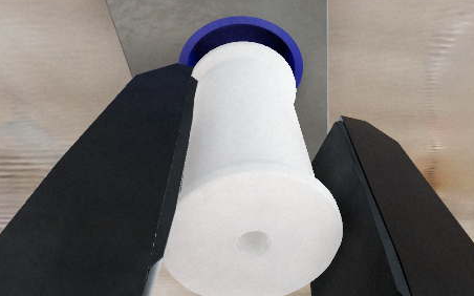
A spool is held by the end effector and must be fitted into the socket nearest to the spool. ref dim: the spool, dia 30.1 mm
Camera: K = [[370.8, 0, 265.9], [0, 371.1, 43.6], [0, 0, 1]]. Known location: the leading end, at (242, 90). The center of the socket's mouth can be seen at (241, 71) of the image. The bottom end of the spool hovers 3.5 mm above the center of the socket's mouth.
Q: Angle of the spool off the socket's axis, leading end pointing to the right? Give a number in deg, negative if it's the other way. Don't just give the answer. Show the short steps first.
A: Leading end at (242, 90)
30 mm back along its center line: (247, 163)
If it were straight, that would be at (241, 178)
The difference has a component of 5.6 px to the right
At about 4.74 px/mm, that's 5.6 / 4.74 = 1.2 mm
Its rear end leans asin(1.2 / 30) = 2° that way, so its leading end points to the left
=> -2
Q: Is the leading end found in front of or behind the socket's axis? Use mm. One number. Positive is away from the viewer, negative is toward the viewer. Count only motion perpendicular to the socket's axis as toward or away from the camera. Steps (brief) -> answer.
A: Leading end at (242, 90), socket at (241, 71)
Gap along the axis ≈ 3.5 mm
Pushed straight in, it lands at (242, 82)
Its miss has a component of 11.1 px away from the viewer
Scale that way ≈ 2.8 px/mm
Offset = 11.1 / 2.8 = 4.0 mm
=> 4.0
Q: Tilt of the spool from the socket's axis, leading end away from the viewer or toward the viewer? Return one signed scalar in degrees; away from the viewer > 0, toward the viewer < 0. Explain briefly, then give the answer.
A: If it were straight, the spool would be seen about 39° from end-on
It's seen about 31° from end-on
Its rear end leans 39 - 31 = 8° toward the viewer, so its leading end points away from the viewer
=> 8
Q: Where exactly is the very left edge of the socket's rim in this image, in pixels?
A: (186, 71)
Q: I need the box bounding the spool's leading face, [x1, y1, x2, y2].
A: [188, 41, 294, 133]
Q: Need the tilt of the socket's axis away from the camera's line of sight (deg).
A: 36°
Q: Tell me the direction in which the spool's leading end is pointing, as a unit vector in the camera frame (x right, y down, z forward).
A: [-0.10, -0.40, 0.91]
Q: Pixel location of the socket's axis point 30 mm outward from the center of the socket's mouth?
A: (240, 152)
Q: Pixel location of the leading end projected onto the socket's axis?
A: (241, 78)
